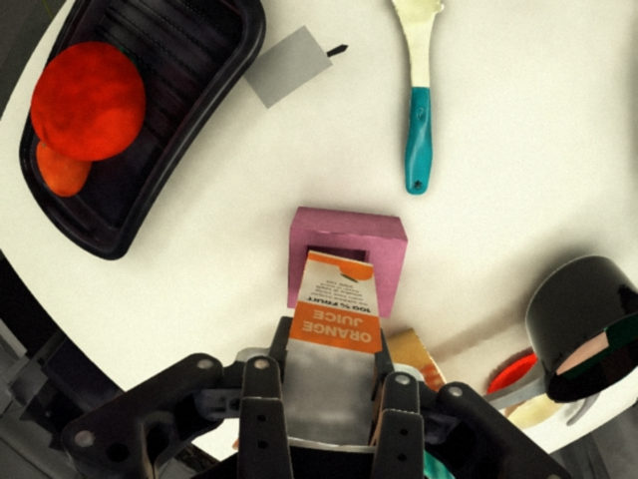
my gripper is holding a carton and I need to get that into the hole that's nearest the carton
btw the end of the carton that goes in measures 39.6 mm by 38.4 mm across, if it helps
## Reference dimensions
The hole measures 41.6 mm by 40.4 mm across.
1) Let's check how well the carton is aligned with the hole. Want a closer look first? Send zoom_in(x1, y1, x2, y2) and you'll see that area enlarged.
zoom_in(160, 189, 450, 479)
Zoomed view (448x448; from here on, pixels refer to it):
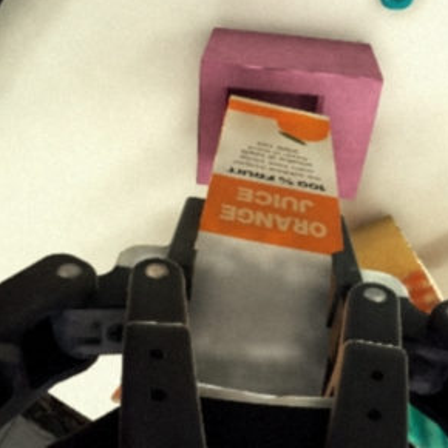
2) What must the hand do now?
Twist the carton 8° counterclockwise, as seen from its tail end. Then guide it straight in.
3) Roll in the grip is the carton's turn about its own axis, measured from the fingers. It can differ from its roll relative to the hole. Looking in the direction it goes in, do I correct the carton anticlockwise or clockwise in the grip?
anticlockwise
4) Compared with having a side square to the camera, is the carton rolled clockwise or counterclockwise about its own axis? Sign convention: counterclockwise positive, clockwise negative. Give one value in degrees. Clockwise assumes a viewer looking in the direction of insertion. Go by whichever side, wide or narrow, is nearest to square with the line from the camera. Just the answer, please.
-10
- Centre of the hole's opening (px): (268, 135)
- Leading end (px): (267, 147)
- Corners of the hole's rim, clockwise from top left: (222, 85), (324, 96), (310, 179), (217, 169)
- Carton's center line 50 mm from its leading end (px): (259, 236)
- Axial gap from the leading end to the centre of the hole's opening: 9 mm
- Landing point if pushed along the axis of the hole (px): (268, 134)
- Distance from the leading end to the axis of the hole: 0 mm
